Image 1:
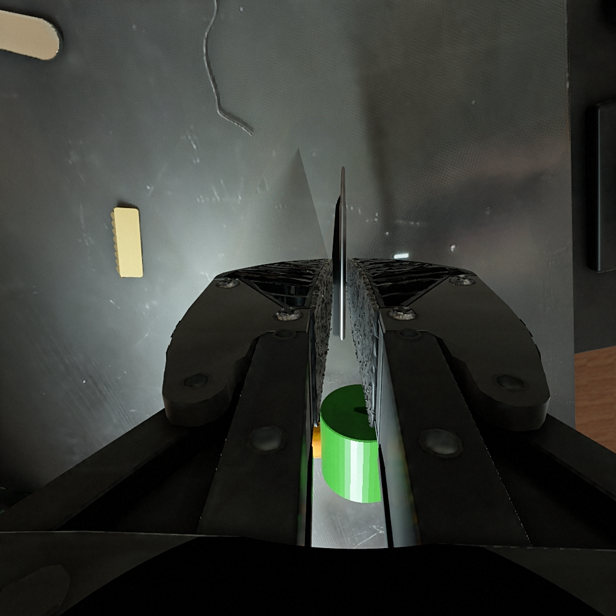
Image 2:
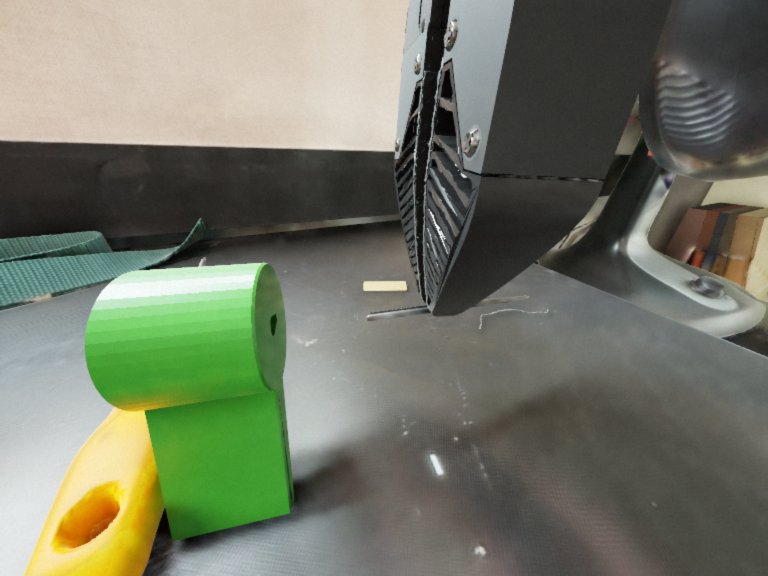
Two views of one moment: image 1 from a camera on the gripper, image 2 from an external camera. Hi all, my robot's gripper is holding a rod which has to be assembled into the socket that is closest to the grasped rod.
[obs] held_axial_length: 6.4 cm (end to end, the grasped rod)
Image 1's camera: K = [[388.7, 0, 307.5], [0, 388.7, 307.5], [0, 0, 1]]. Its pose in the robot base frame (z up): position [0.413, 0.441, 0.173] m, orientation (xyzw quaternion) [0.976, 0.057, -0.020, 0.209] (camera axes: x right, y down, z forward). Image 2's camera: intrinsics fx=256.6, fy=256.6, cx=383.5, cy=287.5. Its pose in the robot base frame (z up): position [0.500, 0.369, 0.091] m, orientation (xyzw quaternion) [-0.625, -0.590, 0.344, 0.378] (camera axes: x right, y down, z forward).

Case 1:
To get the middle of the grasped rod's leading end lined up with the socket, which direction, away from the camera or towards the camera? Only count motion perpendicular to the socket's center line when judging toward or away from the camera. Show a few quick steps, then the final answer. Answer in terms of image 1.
Image 1: leading end at (339, 338), socket at (364, 409)
Image 2: leading end at (366, 317), socket at (274, 324)
Let g be the gap along the axis, d the offset away from image 1's camera, and s the offset to the right in image 1
s ≈ -10.2 mm
In image 1 it looks 26.3 mm out along the axis: 0.78 g + 0.62 d + 0.02 s = 26.3
In image 2 it looks 0.7 mm across the axis (down is positive): 0.85 d + 0.53 s = 0.7
Solving: g = 28.3 mm, d = 7.2 mm
Answer: towards
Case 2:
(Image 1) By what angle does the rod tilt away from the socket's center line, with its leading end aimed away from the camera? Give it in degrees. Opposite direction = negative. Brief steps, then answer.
If it were straight, the rod would be seen about 62° from end-on
It's seen about 60° from end-on
Its tail end leans 62 - 60 = 2° towards the camera, so its leading end points away from the camera
Answer: +2
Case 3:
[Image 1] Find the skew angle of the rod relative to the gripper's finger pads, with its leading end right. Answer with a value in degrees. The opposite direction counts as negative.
0
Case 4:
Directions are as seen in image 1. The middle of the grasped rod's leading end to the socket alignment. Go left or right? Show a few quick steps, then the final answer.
Leading end at (339, 338), socket at (364, 409)
Gap along the axis ≈ 28.1 mm
Pushed straight in, it lands at (339, 397)
Its miss has a component of 24.9 px left
Scale that way ≈ 2.44 px/mm
Offset = 24.9 / 2.44 = 10.2 mm
Answer: right
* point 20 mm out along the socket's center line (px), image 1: (365, 367)
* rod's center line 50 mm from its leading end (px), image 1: (339, 210)
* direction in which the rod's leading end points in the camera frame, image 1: [0.03, 0.90, 0.44]
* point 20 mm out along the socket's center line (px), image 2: (344, 317)
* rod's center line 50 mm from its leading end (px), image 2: (494, 300)
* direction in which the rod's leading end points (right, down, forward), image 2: [-0.98, 0.11, -0.17]
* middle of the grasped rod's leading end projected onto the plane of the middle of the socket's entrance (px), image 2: (283, 326)
